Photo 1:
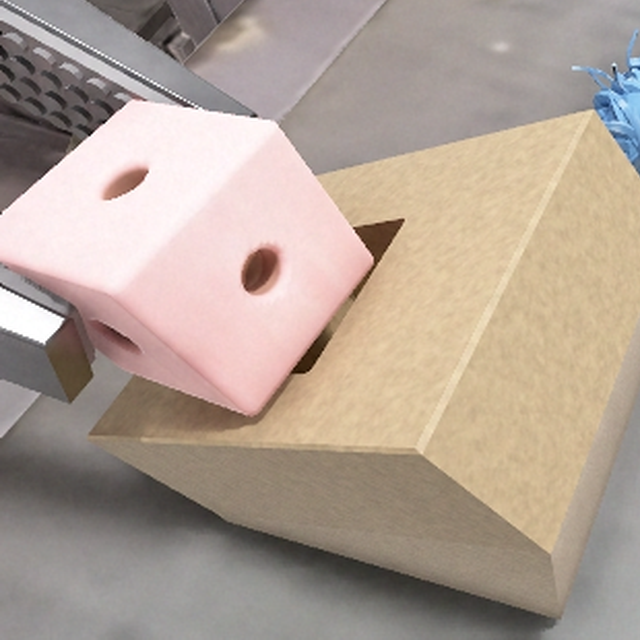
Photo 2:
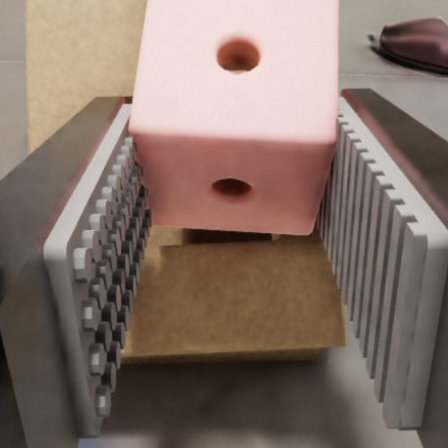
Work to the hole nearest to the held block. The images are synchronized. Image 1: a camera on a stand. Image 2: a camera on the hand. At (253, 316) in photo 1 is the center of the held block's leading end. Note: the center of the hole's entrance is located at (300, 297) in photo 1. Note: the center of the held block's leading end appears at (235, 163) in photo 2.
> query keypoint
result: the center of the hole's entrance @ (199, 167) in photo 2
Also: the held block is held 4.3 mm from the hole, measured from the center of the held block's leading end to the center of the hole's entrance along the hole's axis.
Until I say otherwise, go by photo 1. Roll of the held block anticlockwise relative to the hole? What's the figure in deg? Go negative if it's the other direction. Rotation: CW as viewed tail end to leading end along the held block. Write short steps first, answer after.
Across its leading end, its midline runs from (186, 395) to (311, 246)
Matched to the hole, that would run from (195, 397) to (303, 244)
So it's rolled about 7° clockwise
Answer: -7
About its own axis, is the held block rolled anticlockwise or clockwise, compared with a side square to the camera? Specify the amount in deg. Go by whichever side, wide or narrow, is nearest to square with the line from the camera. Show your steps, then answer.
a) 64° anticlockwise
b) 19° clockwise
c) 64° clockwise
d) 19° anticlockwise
Across its leading end, its midline runs from (186, 395) to (311, 246)
Square to the camera, that would run from (168, 382) to (330, 254)
So it's rolled about 19° anticlockwise
Answer: d
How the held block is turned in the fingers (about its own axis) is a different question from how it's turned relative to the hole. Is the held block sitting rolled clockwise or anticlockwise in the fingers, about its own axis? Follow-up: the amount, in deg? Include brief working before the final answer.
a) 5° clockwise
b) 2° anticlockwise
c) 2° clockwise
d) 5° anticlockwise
Across its leading end, its midline runs from (186, 395) to (311, 246)
Square in the fingers, that would run from (193, 397) to (305, 244)
So it's rolled about 5° clockwise
Answer: a
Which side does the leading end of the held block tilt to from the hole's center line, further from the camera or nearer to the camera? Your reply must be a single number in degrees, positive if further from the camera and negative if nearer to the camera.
15
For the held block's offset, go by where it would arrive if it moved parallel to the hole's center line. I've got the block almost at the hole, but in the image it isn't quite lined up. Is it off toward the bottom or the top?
bottom
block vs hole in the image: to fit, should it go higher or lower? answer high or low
high
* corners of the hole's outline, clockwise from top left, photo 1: (294, 237), (407, 217), (309, 373), (193, 377)
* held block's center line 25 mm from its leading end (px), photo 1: (144, 204)
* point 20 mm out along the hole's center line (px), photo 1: (201, 214)
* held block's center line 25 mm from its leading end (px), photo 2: (238, 73)
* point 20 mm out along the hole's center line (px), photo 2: (196, 132)
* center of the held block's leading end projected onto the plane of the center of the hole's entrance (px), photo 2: (235, 170)
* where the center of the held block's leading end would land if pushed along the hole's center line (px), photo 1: (274, 332)
